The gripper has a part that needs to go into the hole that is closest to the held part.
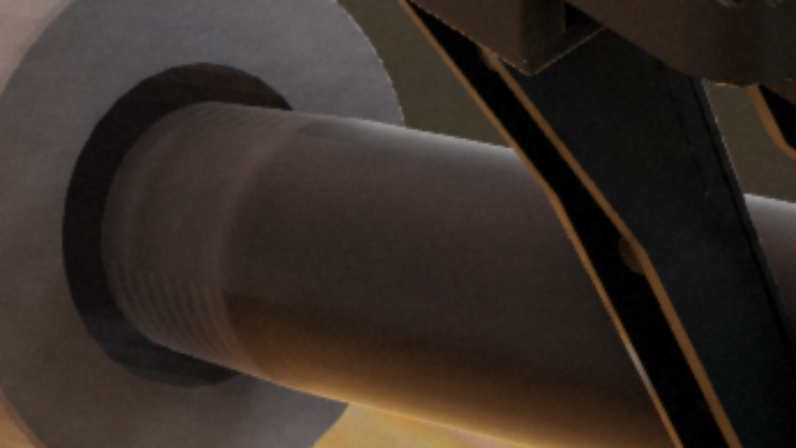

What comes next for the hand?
It's lined up and straight, so push it straight in.
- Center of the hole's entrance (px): [196, 225]
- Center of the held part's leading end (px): [203, 227]
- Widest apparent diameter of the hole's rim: 327 px
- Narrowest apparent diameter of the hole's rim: 262 px
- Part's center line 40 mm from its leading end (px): [534, 300]
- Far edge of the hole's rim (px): [324, 247]
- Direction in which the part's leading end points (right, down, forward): [-0.59, -0.15, 0.79]
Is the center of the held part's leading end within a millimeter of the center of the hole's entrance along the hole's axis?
Yes
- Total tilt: 2.3 degrees
